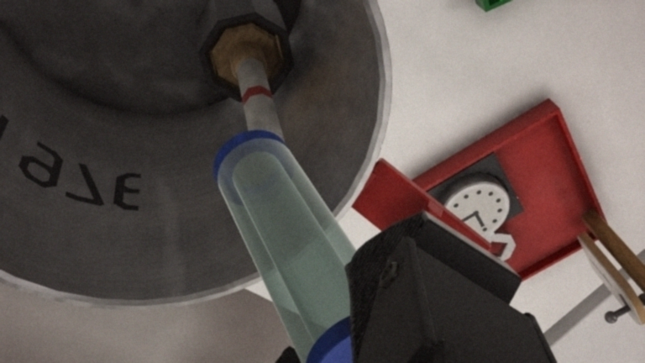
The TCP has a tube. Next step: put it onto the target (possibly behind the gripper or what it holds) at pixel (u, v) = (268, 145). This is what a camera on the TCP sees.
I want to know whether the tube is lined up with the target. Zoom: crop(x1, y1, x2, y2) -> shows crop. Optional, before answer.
crop(190, 90, 340, 240)
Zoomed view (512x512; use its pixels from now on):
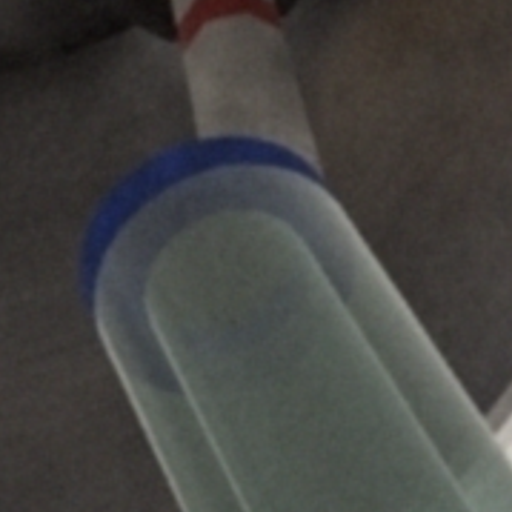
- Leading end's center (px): (210, 253)
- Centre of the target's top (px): (267, 187)
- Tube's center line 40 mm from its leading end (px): (339, 480)
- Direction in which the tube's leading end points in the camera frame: [-0.37, -0.53, 0.76]
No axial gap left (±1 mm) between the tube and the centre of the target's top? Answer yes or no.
No
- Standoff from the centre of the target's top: 9.0 mm
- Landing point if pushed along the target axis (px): (202, 209)
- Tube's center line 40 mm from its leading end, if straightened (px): (254, 486)
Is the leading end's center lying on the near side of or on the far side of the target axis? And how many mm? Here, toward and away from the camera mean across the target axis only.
Far side, 1.0 mm
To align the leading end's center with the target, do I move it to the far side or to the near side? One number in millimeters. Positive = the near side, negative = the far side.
1.0
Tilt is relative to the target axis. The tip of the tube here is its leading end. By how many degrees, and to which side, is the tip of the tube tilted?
11° to the left
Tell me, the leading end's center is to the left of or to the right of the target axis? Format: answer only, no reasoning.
Left
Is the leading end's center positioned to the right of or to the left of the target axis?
Left
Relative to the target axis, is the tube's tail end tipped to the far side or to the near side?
Far side
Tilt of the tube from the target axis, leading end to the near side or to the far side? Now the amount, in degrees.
Near side, 3 degrees
